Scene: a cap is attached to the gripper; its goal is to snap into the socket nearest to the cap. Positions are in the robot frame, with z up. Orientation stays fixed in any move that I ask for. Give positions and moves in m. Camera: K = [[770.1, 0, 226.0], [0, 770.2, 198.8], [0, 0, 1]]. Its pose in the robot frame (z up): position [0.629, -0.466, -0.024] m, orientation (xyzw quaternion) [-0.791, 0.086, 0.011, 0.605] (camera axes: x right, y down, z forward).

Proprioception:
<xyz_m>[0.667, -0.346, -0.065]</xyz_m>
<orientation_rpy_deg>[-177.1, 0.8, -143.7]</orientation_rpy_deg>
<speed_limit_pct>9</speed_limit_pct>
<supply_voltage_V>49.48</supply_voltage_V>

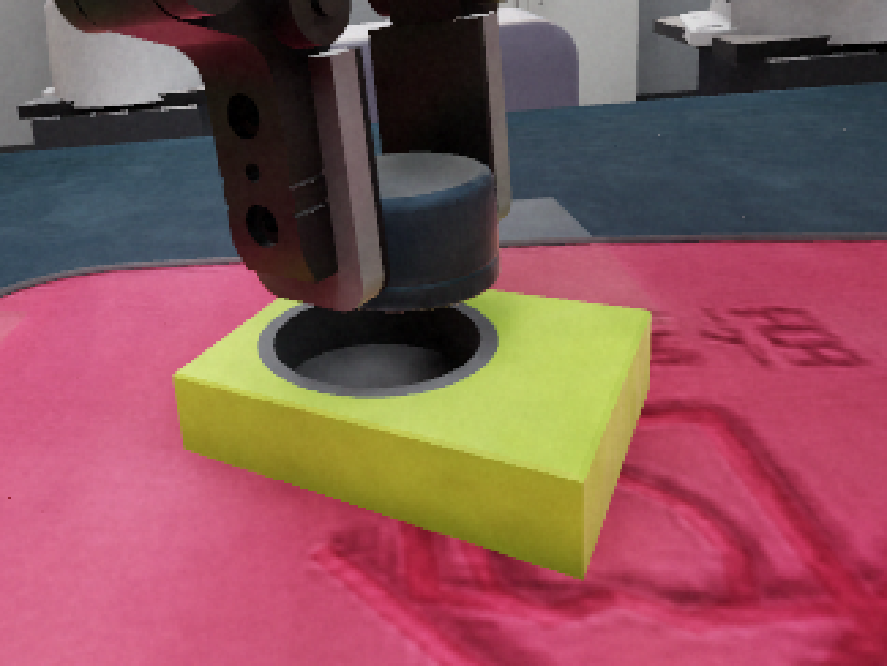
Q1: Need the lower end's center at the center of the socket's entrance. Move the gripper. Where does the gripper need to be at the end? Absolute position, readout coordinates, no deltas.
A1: [0.662, -0.344, -0.077]
